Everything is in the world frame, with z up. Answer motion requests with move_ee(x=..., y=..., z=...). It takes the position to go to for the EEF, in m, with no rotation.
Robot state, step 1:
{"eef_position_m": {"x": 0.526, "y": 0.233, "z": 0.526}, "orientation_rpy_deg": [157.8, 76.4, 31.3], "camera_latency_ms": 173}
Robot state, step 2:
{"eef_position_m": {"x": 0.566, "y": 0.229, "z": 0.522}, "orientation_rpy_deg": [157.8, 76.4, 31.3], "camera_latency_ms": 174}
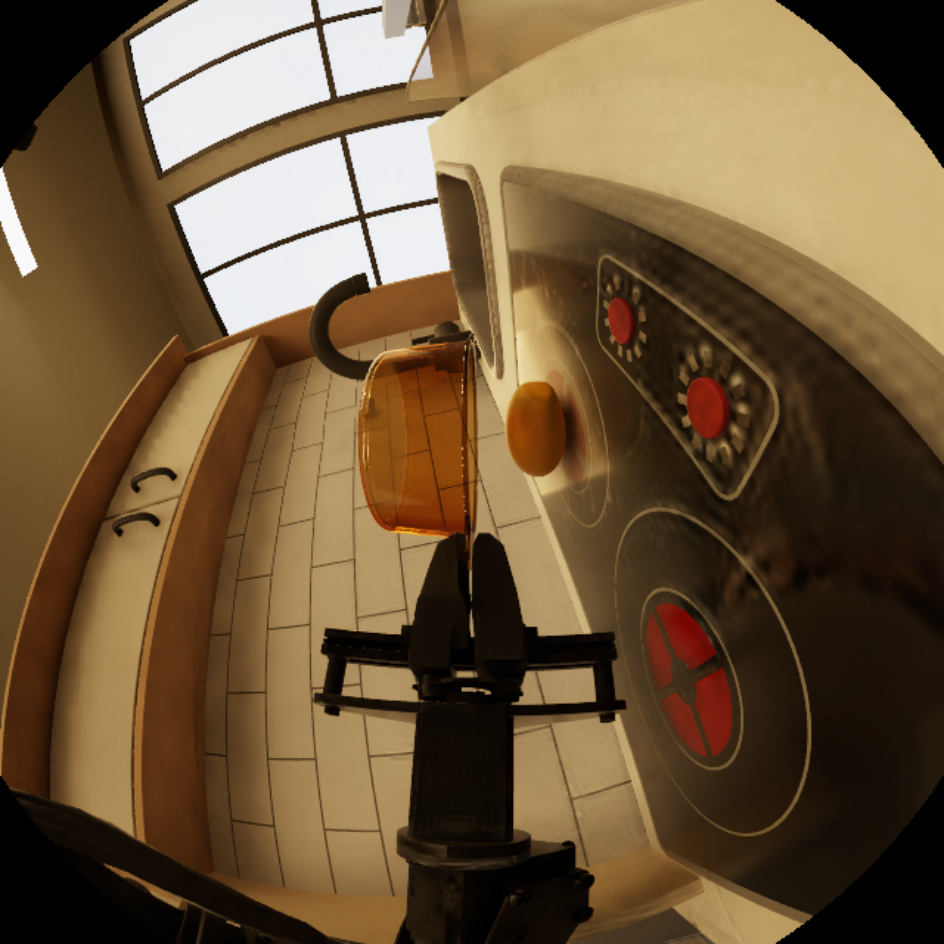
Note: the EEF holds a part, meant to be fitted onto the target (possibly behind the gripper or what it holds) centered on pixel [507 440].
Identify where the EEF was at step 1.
{"x": 0.526, "y": 0.233, "z": 0.526}
